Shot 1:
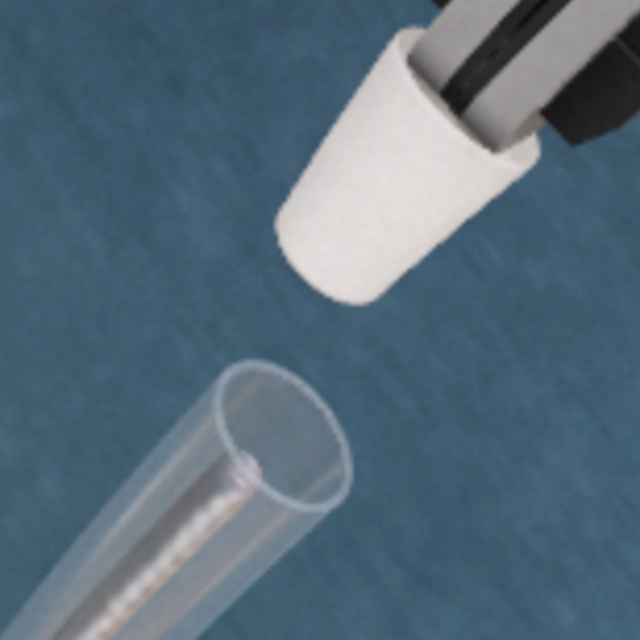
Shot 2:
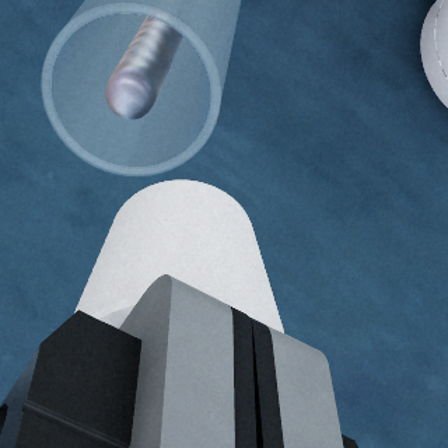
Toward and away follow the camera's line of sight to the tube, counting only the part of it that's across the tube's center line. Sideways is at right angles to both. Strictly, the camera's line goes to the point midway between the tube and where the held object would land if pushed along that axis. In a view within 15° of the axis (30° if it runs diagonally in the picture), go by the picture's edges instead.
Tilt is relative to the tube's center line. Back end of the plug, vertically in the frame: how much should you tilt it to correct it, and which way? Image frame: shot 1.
5°, down
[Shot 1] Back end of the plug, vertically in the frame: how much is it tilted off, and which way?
5°, up
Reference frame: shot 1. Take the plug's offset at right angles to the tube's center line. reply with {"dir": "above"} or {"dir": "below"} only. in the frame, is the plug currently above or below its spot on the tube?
{"dir": "above"}
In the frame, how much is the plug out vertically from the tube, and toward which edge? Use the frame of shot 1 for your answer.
11.4 mm, toward the top edge
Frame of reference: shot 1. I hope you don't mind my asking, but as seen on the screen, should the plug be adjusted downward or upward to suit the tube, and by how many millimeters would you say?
Downward, 11.4 mm
